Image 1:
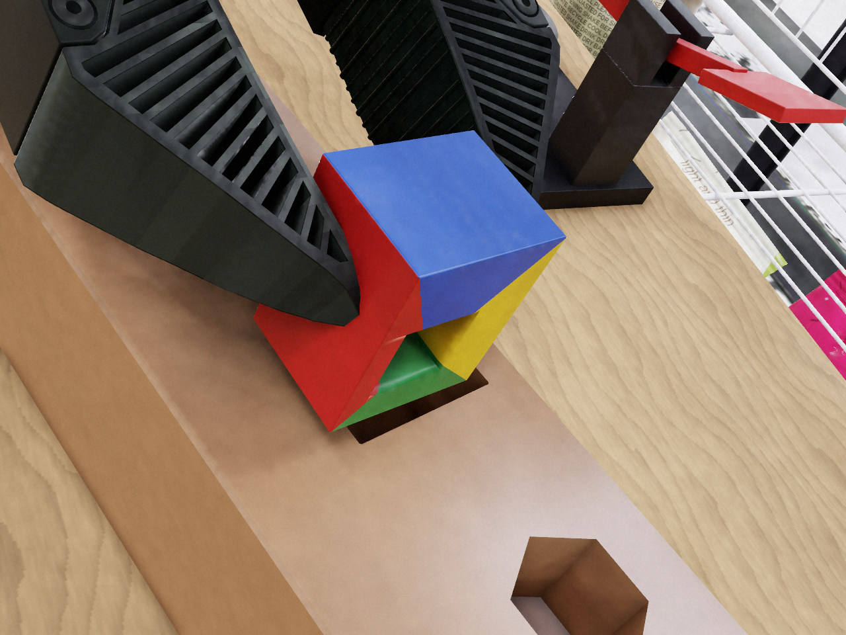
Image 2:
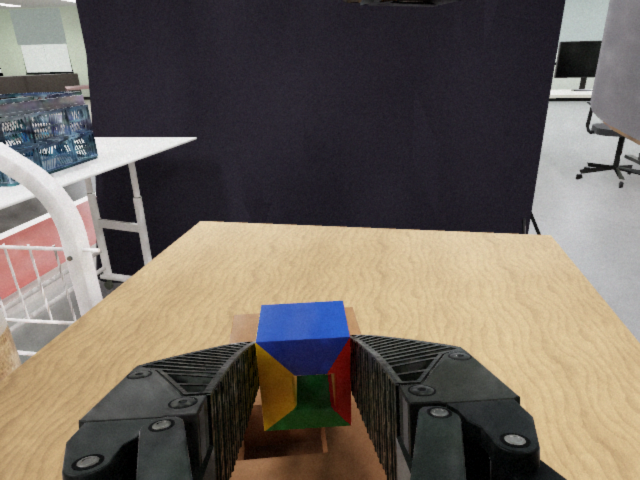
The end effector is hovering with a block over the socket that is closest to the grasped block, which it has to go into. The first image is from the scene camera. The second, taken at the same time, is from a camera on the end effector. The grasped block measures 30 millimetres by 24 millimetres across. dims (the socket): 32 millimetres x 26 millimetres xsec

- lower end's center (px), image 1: (362, 350)
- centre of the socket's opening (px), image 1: (385, 358)
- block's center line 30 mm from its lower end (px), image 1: (433, 225)
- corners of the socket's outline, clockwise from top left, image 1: (273, 331), (406, 285), (489, 383), (360, 444)
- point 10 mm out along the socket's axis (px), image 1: (404, 322)
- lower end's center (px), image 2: (307, 404)
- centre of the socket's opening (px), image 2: (281, 427)
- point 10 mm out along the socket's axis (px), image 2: (279, 406)
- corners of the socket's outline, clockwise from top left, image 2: (240, 406), (320, 399), (327, 452), (234, 460)
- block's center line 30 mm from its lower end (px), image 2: (303, 334)
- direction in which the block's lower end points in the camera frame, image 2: [0.04, 0.93, 0.36]
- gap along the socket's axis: 8.7 mm
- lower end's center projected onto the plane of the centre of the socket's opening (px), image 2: (308, 422)
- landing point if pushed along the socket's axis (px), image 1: (346, 381)
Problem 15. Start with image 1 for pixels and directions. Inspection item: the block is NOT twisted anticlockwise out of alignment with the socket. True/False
True
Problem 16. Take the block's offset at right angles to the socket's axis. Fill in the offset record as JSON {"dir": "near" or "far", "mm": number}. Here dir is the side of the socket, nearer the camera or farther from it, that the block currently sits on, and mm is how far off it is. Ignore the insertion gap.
{"dir": "near", "mm": 9.4}
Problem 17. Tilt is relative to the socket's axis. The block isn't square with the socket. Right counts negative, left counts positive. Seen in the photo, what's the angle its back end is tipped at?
-2°
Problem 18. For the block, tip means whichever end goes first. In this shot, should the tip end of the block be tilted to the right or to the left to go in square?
It should be tilted to the right.
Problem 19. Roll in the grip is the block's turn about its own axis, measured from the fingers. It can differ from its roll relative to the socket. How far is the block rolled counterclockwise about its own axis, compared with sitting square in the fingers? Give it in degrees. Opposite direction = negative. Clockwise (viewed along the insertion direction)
0
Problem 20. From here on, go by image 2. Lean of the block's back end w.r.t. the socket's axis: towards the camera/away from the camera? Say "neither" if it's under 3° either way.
neither
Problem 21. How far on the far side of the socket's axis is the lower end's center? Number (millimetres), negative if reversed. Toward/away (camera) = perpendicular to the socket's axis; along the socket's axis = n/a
1.3
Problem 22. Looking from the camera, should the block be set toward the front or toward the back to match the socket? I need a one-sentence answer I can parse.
It should be set toward the front.
